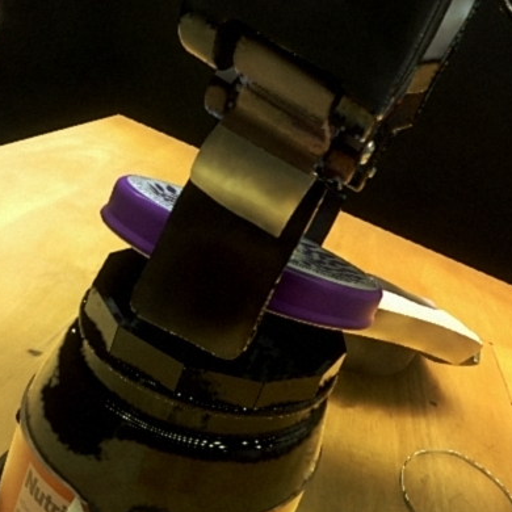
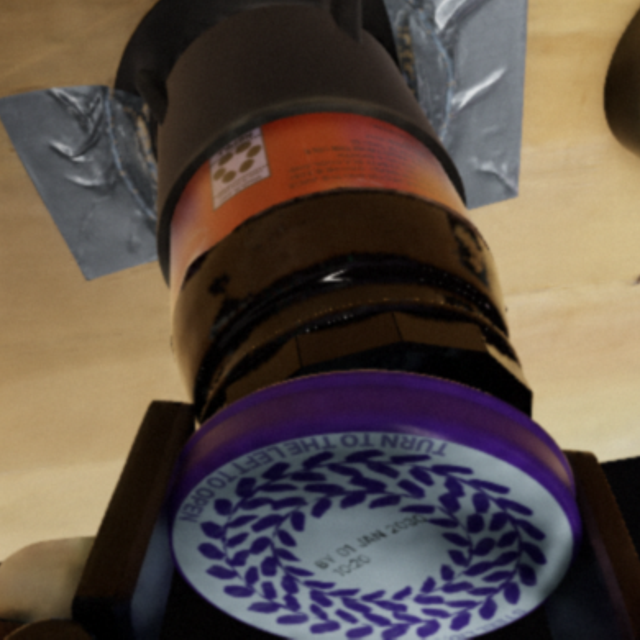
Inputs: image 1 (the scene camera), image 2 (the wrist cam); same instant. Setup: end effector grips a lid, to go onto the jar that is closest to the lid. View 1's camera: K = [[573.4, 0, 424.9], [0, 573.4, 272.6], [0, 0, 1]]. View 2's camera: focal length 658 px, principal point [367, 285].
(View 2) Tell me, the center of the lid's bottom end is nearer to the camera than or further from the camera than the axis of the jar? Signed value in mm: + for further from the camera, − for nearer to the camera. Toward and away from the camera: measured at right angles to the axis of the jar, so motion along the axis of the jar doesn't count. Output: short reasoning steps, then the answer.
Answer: View 2: leading end at [372, 508], jar at [376, 462]
View 1: leading end at [247, 268], jar at [232, 303]
Let g be the gap along the axis, d the offset away from view 2's camera, and s the offset to the right in view 2
s ≈ -2.7 mm
In view 2 it looks 7.0 mm out along the axis: 0.84 g + 0.55 d + 0.01 s = 7.0
In view 1 it looks 0.1 mm across the axis (right is positive): -0.99 d + 0.13 s = 0.1
Solving: g = 8.7 mm, d = -0.5 mm
Answer: -0.5
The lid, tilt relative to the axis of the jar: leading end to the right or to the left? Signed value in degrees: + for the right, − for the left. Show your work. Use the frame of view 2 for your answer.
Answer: Leading end at [372, 508]
10 mm back along its center line: [371, 564]
If it were straight, that would be at [386, 564]
The difference has a component of 14.4 px to the left
At about 6.42 px/mm, that's 14.4 / 6.42 = 2.2 mm
Its tail end leans asin(2.2 / 10) = 13° that way, so its leading end points to the right
Answer: 13
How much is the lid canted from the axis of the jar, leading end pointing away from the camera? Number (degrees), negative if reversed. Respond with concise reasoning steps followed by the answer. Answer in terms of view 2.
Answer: Leading end at [372, 508]
10 mm back along its center line: [371, 564]
If it were straight, that would be at [386, 564]
The difference has a component of 2.4 px nearer to the camera
At about 2.99 px/mm, that's 2.4 / 2.99 = 0.8 mm
Its tail end leans asin(0.8 / 10) = 5° that way, so its leading end points further from the camera
Answer: 5
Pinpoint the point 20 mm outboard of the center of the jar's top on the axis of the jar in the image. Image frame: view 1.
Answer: [261, 230]
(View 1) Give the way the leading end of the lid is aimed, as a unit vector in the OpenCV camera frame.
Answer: [-0.43, 0.90, 0.07]
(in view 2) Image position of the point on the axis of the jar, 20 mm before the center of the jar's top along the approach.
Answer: [405, 568]
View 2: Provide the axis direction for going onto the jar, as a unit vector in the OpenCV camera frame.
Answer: [-0.21, -0.64, 0.74]
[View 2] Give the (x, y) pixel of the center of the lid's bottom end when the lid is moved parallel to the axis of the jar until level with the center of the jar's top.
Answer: [361, 464]
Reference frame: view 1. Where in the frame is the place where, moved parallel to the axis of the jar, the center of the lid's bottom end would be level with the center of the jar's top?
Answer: [234, 298]
